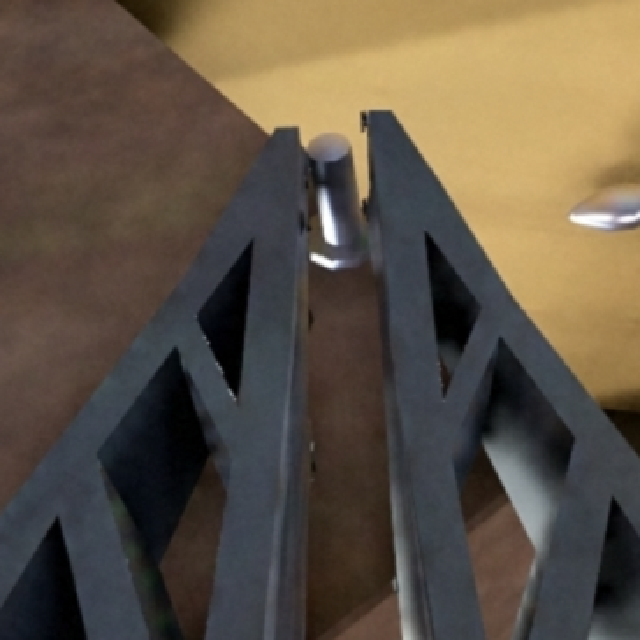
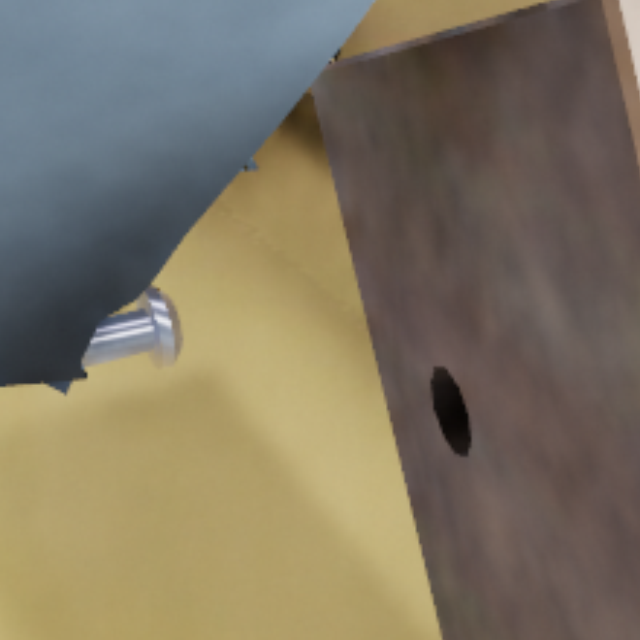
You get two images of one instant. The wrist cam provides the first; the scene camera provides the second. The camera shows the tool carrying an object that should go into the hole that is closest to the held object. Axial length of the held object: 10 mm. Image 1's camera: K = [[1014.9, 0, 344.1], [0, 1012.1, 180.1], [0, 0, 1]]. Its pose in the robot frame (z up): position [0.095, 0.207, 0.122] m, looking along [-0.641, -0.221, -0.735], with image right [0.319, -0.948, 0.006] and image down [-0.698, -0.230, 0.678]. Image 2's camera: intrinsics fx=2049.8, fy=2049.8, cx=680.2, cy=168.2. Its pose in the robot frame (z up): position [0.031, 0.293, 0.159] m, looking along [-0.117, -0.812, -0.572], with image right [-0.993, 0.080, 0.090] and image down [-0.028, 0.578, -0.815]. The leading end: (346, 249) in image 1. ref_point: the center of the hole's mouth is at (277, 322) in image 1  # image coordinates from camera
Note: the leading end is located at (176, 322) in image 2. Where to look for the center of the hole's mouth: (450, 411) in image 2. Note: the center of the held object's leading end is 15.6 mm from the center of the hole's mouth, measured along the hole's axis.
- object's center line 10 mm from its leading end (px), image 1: (327, 139)
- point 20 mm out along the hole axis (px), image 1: (229, 144)
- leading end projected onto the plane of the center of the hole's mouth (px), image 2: (403, 261)
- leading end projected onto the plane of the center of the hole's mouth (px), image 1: (370, 384)

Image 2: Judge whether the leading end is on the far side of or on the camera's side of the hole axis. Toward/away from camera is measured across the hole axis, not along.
far side
